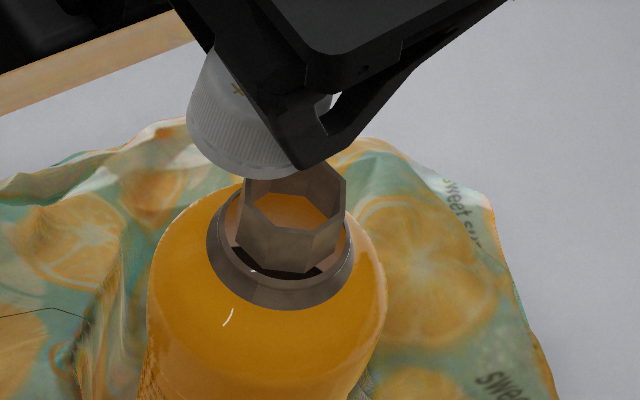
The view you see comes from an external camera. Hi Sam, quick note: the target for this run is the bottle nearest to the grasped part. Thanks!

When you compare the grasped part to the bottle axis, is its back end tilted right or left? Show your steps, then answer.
Bottom at (251, 128)
10 mm back along its center line: (261, 100)
If it were straight, that would be at (257, 102)
The difference has a component of 3.3 px right
At about 4.39 px/mm, that's 3.3 / 4.39 = 0.8 mm
Its back end leans asin(0.8 / 10) = 5° that way, so its bottom points left
=> Right
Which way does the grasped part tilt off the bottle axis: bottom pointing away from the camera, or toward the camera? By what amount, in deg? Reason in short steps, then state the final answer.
Bottom at (251, 128)
10 mm back along its center line: (261, 100)
If it were straight, that would be at (257, 102)
The difference has a component of 3.3 px away from the camera
At about 3.43 px/mm, that's 3.3 / 3.43 = 1.0 mm
Its back end leans asin(1.0 / 10) = 6° that way, so its bottom points toward the camera
=> Toward, 6°
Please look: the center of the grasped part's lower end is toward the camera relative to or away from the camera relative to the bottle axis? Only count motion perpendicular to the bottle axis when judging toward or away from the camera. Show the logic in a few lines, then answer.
Bottom at (251, 128), bottle at (295, 191)
Gap along the axis ≈ 16.0 mm
Pushed straight on, it lands at (241, 168)
Its miss has a component of 8.6 px away from the camera
Scale that way ≈ 3.39 px/mm
Offset = 8.6 / 3.39 = 2.5 mm
=> Away
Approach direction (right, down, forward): [-0.16, 0.57, 0.80]
